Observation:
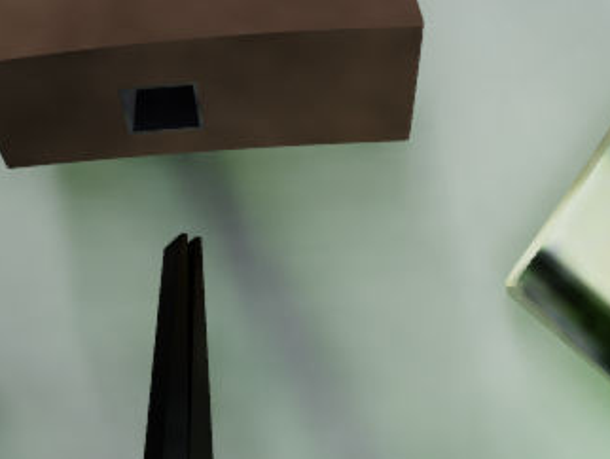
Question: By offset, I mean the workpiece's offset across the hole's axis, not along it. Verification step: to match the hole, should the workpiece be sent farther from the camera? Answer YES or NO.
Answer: YES
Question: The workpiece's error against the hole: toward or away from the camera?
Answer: Toward
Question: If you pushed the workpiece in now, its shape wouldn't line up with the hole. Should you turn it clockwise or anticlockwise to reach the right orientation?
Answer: Turn it anticlockwise.
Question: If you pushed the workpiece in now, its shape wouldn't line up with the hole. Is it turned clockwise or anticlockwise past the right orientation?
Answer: It's turned clockwise past it.
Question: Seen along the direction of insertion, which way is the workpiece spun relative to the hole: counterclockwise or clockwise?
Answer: It's spun clockwise.
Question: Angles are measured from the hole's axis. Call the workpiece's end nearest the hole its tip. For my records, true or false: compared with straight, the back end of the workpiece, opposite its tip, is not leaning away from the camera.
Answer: False
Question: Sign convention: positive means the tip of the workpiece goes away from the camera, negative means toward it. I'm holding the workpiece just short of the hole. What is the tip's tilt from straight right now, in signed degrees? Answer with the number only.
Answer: -5
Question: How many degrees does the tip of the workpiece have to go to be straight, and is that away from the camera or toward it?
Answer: 5°, away from the camera
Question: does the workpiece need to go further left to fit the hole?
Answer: yes
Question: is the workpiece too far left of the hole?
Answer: no
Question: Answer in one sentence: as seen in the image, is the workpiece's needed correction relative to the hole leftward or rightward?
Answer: Its needed correction is leftward.
